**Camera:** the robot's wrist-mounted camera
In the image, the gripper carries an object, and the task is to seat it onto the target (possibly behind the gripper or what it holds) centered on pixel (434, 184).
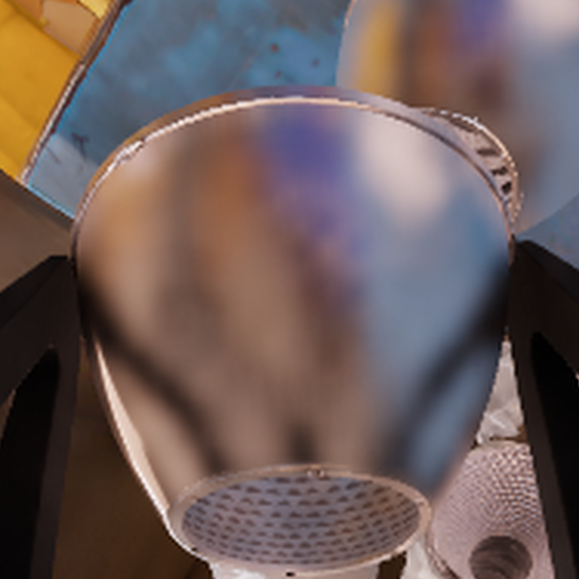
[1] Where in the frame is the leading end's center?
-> [292, 274]
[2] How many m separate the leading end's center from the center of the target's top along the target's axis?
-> 0.028 m
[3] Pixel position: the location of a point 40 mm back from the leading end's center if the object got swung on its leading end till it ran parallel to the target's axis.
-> [160, 469]
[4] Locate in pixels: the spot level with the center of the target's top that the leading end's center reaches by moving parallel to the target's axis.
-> [356, 176]
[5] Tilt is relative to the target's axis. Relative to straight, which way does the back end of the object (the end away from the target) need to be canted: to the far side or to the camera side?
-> Far side
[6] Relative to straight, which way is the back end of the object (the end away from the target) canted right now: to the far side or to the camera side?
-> Camera side
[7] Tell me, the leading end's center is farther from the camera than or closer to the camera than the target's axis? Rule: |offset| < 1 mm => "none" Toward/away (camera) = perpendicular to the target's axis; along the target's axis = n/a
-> farther
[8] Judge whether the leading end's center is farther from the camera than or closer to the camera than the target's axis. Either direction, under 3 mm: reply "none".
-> farther
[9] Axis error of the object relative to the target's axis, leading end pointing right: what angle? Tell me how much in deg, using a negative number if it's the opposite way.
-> -24.7
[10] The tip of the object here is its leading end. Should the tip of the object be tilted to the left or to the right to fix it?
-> The tip should be tilted to the right.
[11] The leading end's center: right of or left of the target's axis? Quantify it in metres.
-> left, 0.013 m
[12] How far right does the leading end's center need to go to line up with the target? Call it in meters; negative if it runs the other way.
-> 0.013
